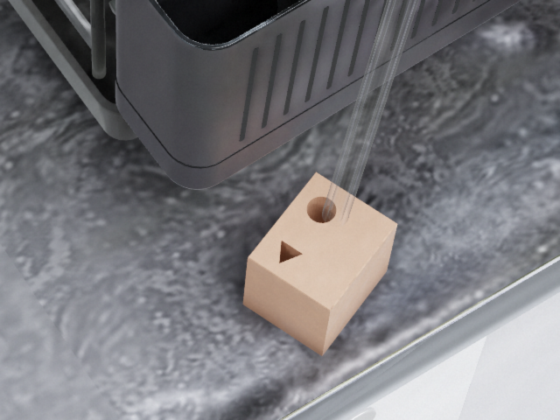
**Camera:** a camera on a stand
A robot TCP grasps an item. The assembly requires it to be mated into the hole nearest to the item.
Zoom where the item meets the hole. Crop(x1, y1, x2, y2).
crop(270, 170, 390, 290)
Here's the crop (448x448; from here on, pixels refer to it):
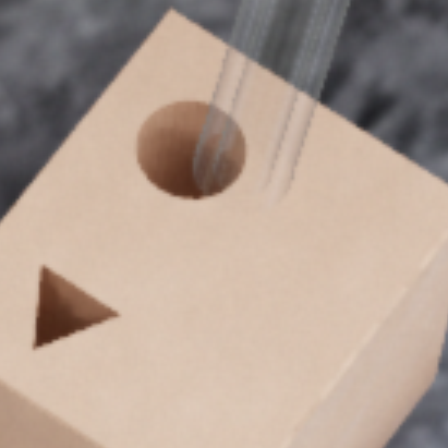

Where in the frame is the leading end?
[242, 171]

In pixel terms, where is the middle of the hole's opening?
[191, 149]

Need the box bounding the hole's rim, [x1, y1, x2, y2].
[135, 100, 246, 199]

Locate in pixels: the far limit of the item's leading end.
[248, 131]

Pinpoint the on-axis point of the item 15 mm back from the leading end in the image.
[267, 90]

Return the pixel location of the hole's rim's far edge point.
[199, 101]

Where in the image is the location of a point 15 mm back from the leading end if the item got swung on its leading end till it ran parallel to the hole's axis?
[254, 102]

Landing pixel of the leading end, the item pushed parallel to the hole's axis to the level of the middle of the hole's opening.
[239, 185]

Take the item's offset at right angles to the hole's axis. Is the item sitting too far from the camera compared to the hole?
No

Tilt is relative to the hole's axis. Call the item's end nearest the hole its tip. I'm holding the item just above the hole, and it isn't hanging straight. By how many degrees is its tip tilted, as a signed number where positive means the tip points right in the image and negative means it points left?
-4°

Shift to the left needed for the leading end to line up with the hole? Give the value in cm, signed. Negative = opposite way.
0.55

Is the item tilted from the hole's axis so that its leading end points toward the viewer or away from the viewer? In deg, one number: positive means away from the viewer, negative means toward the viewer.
-6

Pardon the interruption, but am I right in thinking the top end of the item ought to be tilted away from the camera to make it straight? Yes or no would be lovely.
No
